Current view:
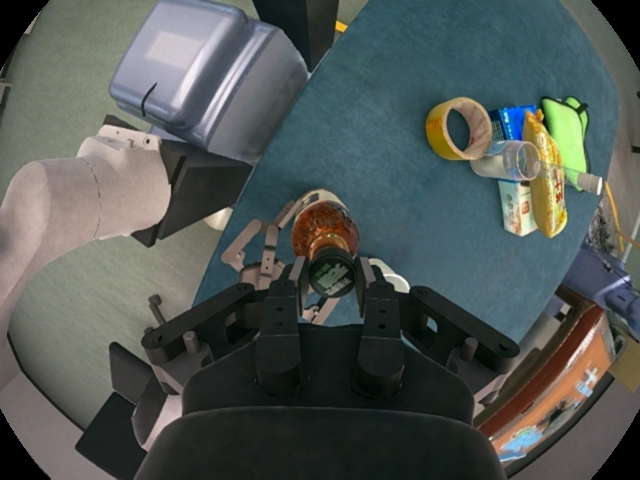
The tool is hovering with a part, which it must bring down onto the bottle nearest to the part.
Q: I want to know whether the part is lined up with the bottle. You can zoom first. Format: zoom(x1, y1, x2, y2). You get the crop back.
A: zoom(270, 220, 370, 320)
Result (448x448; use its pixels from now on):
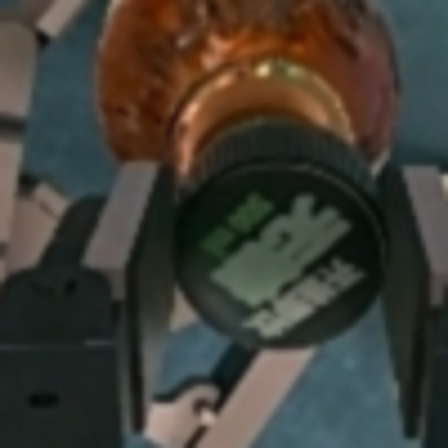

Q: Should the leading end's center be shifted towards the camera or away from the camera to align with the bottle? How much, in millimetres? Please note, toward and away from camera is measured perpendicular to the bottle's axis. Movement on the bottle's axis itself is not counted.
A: 0.4 mm towards
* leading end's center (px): [279, 213]
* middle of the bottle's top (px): [264, 178]
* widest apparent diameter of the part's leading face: 204 px
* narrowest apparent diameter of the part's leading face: 186 px
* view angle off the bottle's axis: 21°
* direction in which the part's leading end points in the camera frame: [0.06, -0.29, 0.95]
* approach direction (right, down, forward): [-0.01, -0.28, 0.96]
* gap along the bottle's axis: 14.3 mm
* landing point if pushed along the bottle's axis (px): [274, 179]
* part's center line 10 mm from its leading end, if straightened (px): [283, 240]
